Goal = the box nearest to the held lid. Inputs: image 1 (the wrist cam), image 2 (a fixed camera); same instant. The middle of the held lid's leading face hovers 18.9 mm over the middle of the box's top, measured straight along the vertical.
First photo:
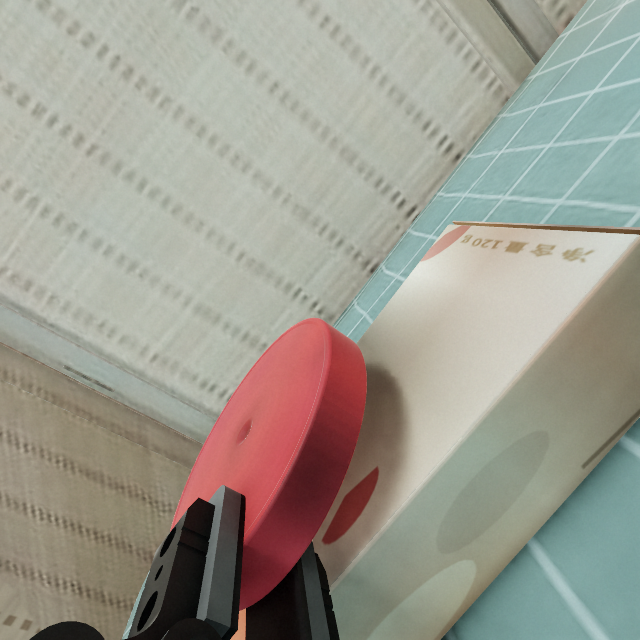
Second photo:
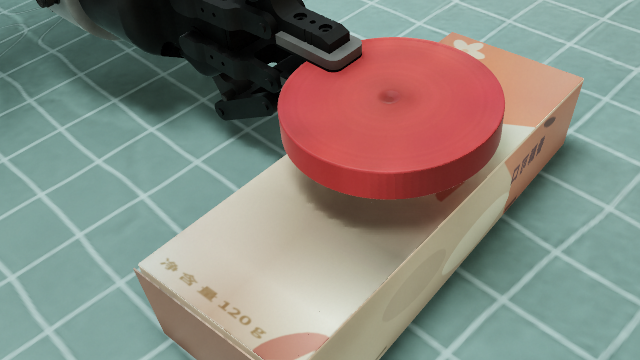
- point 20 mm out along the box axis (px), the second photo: x=386, y=129
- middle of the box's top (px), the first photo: x=325, y=457
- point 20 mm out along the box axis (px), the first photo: x=283, y=435
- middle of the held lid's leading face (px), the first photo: x=278, y=449
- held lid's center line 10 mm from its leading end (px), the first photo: x=255, y=437
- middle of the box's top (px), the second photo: x=387, y=163
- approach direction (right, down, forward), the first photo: [0.77, 0.54, 0.33]
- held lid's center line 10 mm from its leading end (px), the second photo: x=389, y=105
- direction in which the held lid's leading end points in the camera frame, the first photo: [0.79, 0.54, 0.30]
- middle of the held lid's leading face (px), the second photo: x=389, y=123
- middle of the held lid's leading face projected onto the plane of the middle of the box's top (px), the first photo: x=318, y=471
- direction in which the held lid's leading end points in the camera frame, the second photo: [0.07, 0.73, 0.68]
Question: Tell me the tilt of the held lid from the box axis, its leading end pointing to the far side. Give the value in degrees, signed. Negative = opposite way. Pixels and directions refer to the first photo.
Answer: -1
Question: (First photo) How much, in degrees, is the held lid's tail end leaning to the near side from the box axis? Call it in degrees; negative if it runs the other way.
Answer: -1
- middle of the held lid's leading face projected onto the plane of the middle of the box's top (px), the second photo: x=390, y=156
